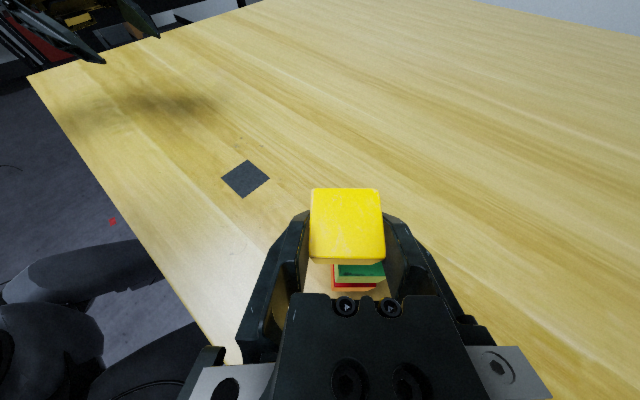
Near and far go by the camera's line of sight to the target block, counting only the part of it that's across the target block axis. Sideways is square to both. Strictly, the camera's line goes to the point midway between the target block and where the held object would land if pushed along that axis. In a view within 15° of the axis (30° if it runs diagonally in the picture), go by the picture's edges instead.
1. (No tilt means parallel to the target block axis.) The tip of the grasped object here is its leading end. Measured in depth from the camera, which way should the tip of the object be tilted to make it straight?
Toward the camera
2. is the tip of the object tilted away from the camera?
yes
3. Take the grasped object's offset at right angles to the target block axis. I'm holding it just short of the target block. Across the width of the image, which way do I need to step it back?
To the right.
